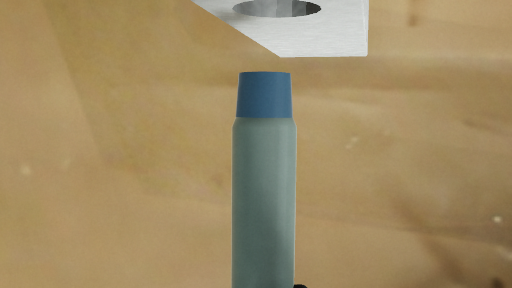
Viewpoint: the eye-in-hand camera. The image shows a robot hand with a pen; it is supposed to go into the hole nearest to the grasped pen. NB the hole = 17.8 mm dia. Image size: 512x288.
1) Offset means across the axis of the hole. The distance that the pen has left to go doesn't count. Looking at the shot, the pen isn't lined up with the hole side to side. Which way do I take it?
Right
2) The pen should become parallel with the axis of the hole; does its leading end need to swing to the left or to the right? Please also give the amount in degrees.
0°
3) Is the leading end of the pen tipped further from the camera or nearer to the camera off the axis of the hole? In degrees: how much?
0°
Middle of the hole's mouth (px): (276,9)
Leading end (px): (264,73)
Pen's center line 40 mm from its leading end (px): (262,264)
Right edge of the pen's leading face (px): (291,73)
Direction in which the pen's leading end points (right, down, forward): [0.01, -1.00, -0.07]
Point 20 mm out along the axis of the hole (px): (275,108)
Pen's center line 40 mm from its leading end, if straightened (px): (262,264)
